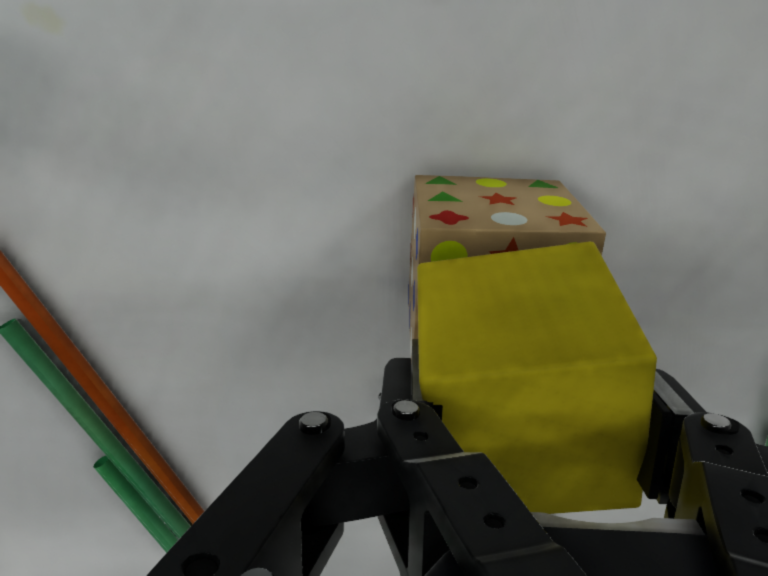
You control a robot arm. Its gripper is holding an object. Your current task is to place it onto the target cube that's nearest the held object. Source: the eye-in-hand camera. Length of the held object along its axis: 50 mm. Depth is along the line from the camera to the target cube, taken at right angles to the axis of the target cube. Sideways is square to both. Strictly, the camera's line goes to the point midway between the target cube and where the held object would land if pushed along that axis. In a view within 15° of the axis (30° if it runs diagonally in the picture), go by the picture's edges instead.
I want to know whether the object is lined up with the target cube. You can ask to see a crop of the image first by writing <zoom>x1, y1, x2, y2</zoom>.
<zoom>350, 110, 740, 500</zoom>
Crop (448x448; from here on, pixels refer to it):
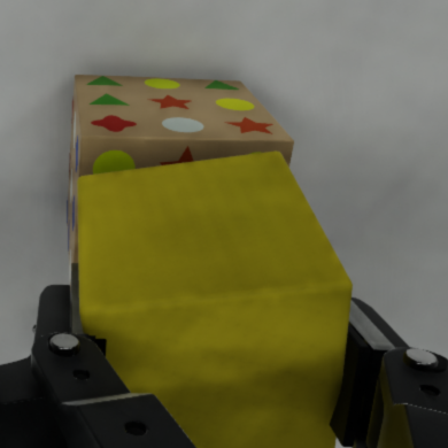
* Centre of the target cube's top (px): [177, 232]
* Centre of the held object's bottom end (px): [182, 242]
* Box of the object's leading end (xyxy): [76, 148, 280, 320]
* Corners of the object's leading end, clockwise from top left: [76, 174], [280, 148], [276, 303], [100, 320]
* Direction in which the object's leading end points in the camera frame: [0.04, -0.55, 0.84]
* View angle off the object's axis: 37°
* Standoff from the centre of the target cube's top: 3.7 mm
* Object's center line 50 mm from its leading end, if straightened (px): [227, 371]
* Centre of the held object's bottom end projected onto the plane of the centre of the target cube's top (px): [179, 235]
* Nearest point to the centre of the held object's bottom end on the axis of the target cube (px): [179, 239]
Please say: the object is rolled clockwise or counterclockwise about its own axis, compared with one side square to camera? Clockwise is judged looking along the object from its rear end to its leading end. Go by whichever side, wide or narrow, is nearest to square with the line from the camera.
Clockwise
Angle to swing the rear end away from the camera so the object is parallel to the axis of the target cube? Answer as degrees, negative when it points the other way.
-5
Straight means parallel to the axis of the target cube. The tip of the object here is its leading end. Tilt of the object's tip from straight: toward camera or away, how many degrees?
Toward, 5°
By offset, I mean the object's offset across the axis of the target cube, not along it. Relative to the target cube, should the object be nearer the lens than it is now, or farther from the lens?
Nearer
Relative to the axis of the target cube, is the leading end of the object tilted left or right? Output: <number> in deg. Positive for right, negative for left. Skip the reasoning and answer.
4
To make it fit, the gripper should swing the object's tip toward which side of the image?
Left
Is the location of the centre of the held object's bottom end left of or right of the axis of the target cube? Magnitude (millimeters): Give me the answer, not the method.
Right, 0.4 mm
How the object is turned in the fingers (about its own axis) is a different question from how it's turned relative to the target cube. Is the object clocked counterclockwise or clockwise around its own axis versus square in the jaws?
Counterclockwise
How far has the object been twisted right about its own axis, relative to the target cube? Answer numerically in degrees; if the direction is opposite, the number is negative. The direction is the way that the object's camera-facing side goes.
-11
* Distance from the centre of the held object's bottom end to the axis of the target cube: 1.1 mm
